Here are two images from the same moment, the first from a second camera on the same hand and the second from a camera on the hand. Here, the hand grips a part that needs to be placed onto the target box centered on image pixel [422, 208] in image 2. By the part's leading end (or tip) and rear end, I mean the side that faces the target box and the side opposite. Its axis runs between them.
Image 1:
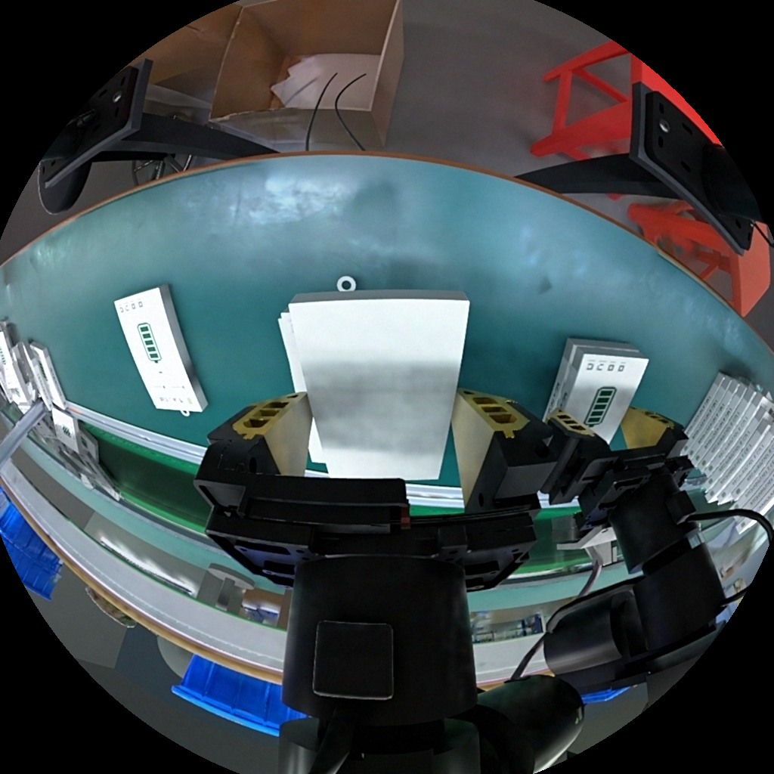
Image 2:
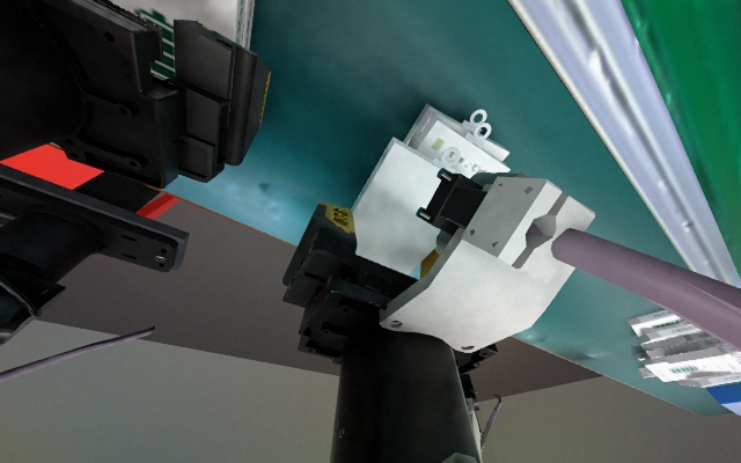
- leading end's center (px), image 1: [382, 399]
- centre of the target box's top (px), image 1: [349, 403]
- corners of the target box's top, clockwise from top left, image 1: [280, 312], [411, 311], [403, 468], [311, 462]
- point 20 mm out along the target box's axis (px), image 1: [344, 422]
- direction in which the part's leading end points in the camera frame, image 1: [0.00, -0.62, 0.78]
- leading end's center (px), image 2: [390, 228]
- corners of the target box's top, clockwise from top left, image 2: [437, 119], [511, 169], [413, 261], [352, 237]
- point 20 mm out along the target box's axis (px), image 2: [426, 222]
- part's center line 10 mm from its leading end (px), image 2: [391, 235]
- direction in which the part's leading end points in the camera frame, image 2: [0.00, -0.61, 0.79]
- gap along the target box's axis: 21.3 mm
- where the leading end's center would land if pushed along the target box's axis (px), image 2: [388, 213]
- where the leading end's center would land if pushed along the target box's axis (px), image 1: [384, 379]

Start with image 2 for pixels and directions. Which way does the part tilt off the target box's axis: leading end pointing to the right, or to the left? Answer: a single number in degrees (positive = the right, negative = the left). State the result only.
-1

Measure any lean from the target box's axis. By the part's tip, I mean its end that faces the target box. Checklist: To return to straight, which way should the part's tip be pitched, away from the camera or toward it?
The tip should be pitched 6° toward the camera.

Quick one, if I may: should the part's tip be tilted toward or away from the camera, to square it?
Toward
